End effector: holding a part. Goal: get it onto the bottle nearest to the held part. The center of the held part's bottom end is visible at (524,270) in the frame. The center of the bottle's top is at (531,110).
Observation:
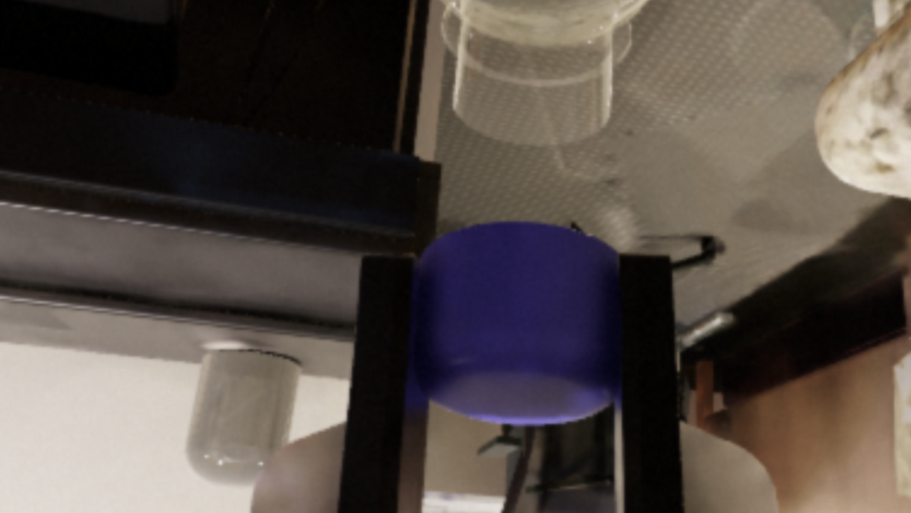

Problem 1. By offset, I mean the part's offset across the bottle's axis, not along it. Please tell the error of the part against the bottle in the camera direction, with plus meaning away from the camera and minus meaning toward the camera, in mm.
-1.9 mm

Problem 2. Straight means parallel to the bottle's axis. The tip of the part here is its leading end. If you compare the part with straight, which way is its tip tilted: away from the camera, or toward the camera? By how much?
Away from the camera, 7 degrees

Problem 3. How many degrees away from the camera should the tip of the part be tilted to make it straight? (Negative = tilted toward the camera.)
-7°

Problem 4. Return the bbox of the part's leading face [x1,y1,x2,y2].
[420, 219, 628, 313]

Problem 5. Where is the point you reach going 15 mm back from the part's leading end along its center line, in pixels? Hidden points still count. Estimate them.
(519,365)

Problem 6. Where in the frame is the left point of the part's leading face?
(419,265)

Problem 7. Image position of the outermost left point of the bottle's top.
(452,105)

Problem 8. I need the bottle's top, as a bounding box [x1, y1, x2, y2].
[453, 68, 610, 146]

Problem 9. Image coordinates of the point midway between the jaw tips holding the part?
(520,279)

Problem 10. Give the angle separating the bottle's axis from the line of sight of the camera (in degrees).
61

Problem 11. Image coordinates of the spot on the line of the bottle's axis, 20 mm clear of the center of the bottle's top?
(525,224)

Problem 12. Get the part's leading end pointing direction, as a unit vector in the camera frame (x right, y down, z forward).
[0.04, -0.88, 0.48]

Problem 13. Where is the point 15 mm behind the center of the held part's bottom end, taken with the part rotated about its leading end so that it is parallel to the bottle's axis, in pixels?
(518,368)

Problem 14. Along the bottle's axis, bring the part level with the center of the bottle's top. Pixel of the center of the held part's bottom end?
(533,104)

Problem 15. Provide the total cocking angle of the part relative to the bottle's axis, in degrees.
7
